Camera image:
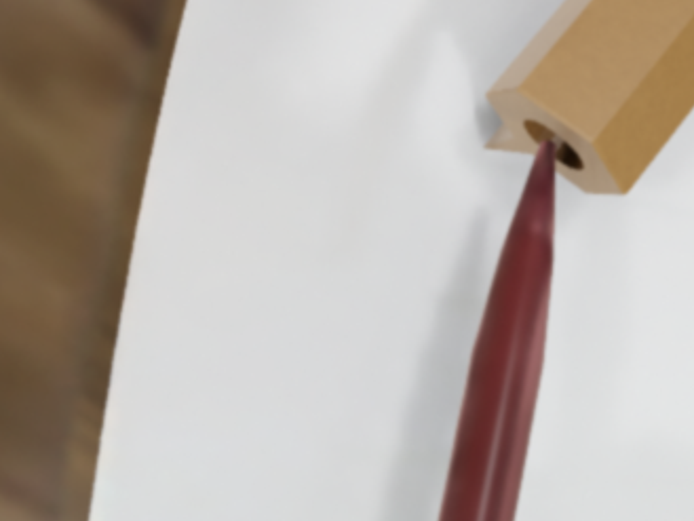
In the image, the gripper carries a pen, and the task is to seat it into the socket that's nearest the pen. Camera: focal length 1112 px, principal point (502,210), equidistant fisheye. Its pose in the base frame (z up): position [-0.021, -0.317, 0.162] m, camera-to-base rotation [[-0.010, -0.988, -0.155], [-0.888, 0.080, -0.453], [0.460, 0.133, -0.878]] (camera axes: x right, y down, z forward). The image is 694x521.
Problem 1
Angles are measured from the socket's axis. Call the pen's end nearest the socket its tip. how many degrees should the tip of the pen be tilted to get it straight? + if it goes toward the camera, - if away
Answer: +6°

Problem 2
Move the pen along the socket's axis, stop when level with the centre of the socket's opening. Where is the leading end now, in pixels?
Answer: (556,130)

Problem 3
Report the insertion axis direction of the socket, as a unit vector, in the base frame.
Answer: [0.71, -0.70, 0.00]

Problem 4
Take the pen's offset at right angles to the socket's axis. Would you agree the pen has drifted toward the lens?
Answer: Yes

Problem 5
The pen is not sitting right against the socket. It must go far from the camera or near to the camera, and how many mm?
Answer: Far from the camera, by 6.0 mm.

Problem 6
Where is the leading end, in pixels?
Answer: (548,139)

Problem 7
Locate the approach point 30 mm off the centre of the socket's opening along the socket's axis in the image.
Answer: (416,314)

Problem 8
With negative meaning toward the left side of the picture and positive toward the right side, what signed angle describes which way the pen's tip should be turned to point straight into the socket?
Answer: +27°

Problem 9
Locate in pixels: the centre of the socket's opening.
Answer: (553,145)

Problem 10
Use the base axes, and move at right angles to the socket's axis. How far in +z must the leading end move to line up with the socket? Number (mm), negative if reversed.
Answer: -5.0

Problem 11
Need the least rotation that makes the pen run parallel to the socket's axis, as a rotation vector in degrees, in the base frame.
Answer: [-12, -12, -22]

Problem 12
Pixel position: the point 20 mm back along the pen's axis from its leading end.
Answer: (521,284)

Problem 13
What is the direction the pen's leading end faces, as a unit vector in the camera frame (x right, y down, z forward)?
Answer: [0.19, -0.94, 0.27]

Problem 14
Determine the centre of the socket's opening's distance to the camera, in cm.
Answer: 15.3 cm
